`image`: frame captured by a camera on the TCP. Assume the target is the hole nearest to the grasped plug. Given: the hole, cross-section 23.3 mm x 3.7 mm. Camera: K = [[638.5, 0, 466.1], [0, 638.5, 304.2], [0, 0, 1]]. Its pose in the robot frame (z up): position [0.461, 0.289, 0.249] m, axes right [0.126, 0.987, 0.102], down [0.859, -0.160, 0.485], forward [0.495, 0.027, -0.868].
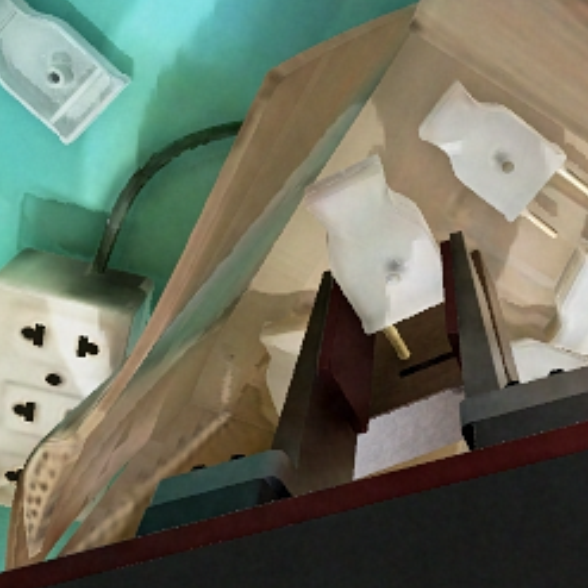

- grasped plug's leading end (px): [434, 343]
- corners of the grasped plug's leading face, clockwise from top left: [400, 355], [467, 324], [469, 331], [401, 361]
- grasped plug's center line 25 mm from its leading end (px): [400, 283]
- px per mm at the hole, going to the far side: 1.8
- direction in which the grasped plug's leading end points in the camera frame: [0.35, 0.70, 0.62]
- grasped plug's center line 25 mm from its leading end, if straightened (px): [399, 276]
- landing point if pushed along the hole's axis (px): [436, 346]

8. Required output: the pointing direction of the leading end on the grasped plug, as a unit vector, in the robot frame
[0.95, 0.25, -0.17]

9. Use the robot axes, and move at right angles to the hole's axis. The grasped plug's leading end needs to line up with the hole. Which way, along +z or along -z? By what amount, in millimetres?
7.2 mm +z

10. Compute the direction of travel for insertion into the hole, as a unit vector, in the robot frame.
[0.97, 0.26, 0.00]

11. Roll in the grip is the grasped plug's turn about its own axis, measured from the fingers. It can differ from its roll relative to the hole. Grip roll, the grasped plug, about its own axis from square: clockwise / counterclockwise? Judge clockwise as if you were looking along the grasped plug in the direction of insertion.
counterclockwise

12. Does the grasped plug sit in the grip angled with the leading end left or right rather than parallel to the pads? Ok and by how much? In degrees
4° right

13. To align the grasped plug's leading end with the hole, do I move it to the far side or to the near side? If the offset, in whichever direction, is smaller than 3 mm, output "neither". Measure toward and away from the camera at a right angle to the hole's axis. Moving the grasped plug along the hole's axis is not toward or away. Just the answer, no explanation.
near side

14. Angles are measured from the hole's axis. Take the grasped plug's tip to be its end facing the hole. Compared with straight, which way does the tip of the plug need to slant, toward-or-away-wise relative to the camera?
Toward the camera
